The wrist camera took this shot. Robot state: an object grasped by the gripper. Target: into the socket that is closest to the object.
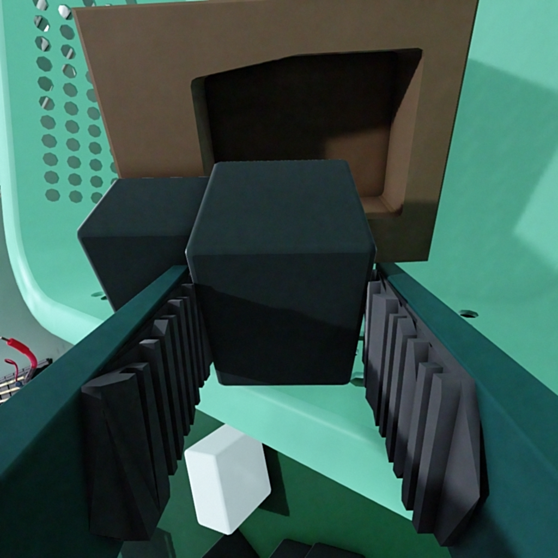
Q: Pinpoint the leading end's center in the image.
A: x=237, y=233
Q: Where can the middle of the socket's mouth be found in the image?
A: x=306, y=147
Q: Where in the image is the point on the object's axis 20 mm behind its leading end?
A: x=230, y=277
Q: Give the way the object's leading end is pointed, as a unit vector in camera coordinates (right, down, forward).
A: [0.01, -0.67, 0.75]
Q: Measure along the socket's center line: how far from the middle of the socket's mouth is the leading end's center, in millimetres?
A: Can't tell exactly from nearly end-on: roughly 7 to 19 mm. A look from the side would settle it.
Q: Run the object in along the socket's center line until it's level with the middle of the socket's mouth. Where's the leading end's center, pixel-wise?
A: x=240, y=216
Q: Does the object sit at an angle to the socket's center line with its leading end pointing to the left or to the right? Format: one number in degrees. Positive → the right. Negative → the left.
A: 1
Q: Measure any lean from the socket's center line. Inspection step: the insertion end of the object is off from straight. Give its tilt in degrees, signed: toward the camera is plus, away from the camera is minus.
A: 11°
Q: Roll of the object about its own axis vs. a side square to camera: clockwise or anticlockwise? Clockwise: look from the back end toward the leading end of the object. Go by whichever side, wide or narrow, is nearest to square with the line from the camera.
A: Anticlockwise
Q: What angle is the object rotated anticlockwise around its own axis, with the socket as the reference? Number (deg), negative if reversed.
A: -1
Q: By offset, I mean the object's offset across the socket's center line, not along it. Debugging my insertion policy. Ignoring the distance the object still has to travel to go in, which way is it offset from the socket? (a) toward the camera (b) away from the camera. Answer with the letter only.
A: b
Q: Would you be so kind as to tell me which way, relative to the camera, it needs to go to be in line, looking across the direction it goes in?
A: Toward the camera
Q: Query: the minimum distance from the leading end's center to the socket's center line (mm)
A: 30
